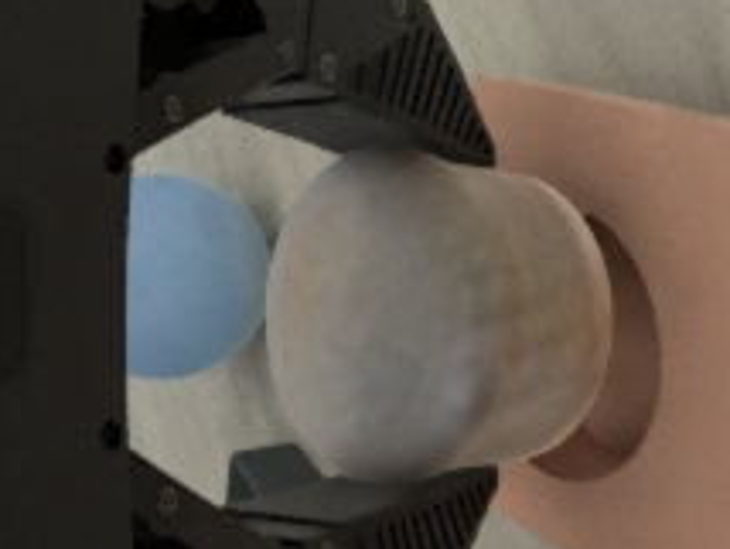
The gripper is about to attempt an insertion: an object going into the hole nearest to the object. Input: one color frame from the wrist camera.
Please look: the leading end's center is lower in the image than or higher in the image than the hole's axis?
Higher
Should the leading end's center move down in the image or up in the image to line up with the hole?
Down
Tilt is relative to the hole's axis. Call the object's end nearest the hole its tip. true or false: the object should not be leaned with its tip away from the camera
true
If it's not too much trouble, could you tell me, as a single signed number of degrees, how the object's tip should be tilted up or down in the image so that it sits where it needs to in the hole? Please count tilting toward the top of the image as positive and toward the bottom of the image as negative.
+5°
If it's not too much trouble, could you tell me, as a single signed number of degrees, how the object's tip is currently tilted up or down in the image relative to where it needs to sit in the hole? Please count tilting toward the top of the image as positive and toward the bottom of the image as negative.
-5°
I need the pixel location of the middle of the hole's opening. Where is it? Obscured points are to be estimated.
(555, 344)
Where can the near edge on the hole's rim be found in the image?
(658, 330)
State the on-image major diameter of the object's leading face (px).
285 px
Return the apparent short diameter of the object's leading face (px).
208 px
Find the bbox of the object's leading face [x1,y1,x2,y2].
[405, 174, 614, 459]
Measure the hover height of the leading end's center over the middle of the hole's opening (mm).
16.4 mm
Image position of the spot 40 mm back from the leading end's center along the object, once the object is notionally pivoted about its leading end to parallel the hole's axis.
(347, 335)
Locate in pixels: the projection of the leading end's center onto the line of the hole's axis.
(502, 352)
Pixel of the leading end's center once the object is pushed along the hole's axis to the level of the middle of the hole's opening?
(552, 310)
